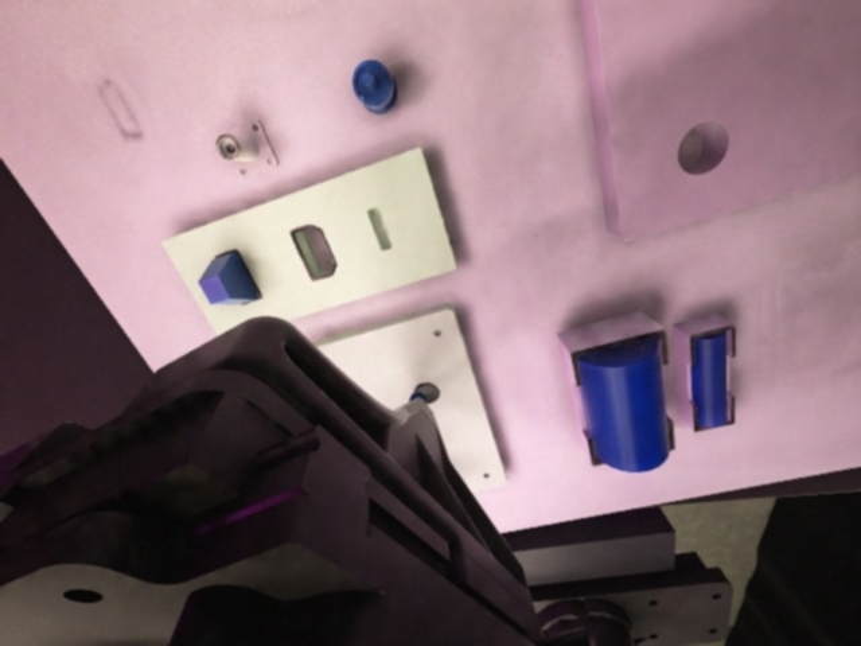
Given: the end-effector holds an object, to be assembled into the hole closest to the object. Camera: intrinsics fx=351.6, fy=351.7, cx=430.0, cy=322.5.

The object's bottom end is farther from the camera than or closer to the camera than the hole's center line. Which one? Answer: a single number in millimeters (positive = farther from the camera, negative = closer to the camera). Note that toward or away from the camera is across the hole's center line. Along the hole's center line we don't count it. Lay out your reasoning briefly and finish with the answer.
Leading end at (418, 399), hole at (426, 393)
Gap along the axis ≈ 1.8 mm
Pushed straight in, it lands at (418, 397)
Its miss has a component of 4.6 px farther from the camera
Scale that way ≈ 1.7 px/mm
Offset = 4.6 / 1.7 = 2.7 mm
Answer: 2.7
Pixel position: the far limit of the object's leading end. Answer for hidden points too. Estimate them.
(417, 406)
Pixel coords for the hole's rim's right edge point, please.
(436, 394)
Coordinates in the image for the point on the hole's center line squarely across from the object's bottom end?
(426, 395)
